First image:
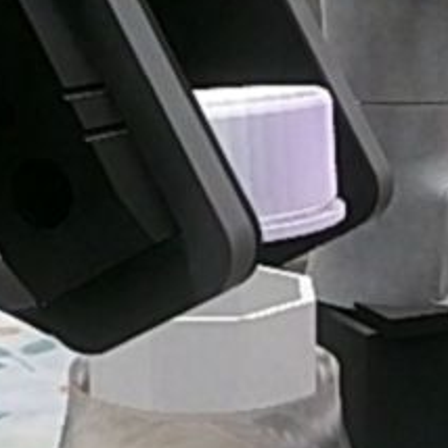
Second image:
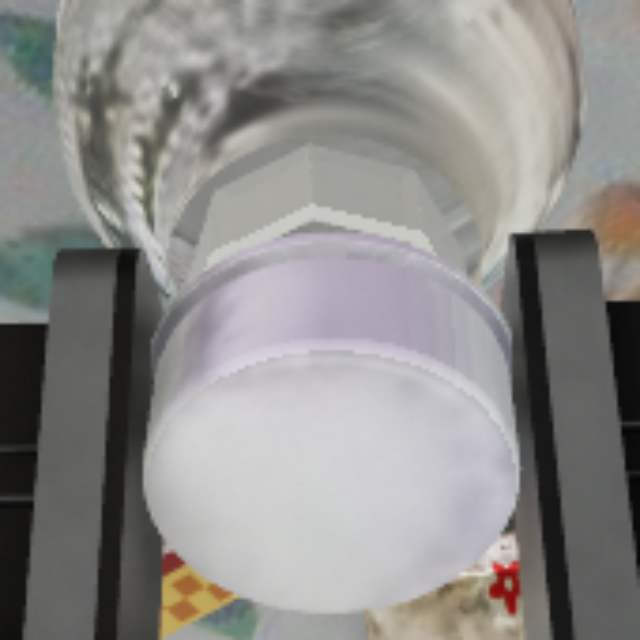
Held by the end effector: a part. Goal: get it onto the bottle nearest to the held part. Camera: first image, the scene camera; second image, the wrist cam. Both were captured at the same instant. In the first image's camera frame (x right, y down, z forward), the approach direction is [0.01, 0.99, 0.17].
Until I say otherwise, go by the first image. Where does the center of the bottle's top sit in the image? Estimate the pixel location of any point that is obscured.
x=202, y=288
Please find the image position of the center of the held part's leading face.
x=199, y=225
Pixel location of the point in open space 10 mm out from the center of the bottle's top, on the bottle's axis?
x=200, y=198
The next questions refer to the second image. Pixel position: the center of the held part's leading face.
x=333, y=377
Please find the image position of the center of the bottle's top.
x=327, y=329
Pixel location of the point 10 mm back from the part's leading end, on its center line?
x=333, y=460
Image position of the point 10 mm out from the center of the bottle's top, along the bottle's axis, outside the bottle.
x=329, y=398
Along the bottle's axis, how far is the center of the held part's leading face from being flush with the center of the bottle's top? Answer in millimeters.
7.1 mm
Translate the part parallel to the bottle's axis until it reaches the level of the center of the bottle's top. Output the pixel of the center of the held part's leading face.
x=331, y=330
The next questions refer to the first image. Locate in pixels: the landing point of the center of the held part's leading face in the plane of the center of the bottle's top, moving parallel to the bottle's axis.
x=200, y=289
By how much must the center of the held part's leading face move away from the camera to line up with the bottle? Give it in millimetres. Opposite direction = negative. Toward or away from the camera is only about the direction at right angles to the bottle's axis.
0.3
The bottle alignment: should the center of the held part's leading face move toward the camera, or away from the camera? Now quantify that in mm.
Away, 0.3 mm
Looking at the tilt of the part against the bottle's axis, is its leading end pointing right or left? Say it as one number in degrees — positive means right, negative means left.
3.7
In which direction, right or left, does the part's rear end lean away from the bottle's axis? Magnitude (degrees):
Left, 3.7 degrees
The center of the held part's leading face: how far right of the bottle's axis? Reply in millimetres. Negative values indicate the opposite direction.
-0.2
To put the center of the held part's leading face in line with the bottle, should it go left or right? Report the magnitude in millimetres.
Right, 0.2 mm
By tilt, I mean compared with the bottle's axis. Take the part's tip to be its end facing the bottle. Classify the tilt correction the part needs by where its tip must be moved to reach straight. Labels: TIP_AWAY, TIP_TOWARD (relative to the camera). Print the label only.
TIP_AWAY
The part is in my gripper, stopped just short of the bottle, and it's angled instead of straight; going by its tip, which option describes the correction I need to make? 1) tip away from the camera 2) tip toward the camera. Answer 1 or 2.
1
